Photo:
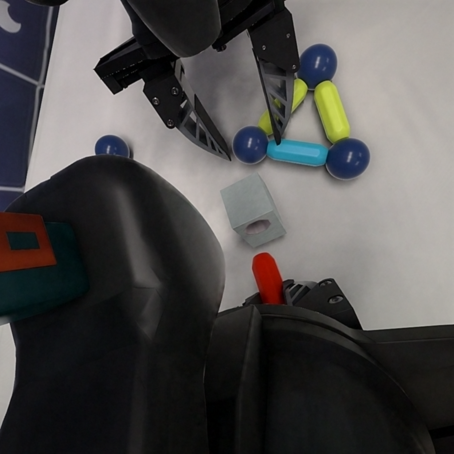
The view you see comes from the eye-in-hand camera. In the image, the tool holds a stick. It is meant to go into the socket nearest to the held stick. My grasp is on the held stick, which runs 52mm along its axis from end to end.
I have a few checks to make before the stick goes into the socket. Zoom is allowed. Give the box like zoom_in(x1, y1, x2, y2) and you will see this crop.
zoom_in(200, 210, 320, 330)
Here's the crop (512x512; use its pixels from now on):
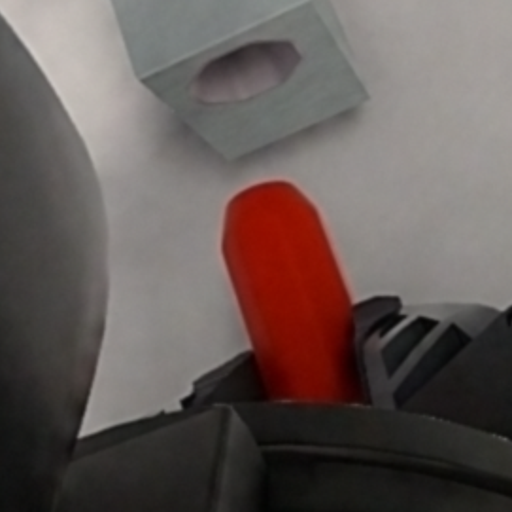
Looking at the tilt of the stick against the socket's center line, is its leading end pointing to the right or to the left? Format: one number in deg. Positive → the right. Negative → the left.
0
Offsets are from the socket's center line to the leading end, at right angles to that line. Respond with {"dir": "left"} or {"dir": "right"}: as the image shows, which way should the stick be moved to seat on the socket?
{"dir": "right"}
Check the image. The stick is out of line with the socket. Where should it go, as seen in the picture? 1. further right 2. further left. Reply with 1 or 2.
1
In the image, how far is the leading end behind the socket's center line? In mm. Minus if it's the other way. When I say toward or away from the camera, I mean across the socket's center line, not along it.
1
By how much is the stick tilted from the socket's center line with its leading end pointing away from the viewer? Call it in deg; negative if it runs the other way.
3
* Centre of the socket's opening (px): [246, 73]
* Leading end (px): [259, 197]
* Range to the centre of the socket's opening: 20.4 cm
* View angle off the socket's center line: 64°
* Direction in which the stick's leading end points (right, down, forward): [-0.24, -0.83, 0.51]
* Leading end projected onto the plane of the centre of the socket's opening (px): [219, 85]
